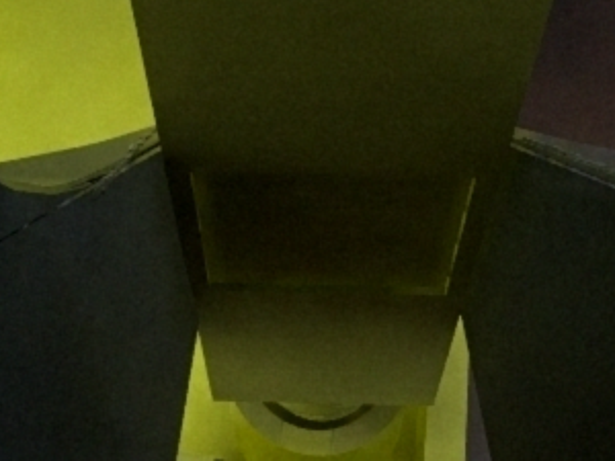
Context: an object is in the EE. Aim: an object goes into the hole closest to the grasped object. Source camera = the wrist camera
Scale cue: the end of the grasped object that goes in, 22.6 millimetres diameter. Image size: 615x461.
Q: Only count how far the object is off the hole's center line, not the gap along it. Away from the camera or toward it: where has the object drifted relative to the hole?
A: Toward it
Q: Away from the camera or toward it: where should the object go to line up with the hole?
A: Away from it
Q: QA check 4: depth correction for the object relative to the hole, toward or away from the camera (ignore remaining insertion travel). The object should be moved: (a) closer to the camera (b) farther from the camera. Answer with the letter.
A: b
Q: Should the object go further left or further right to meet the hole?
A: left
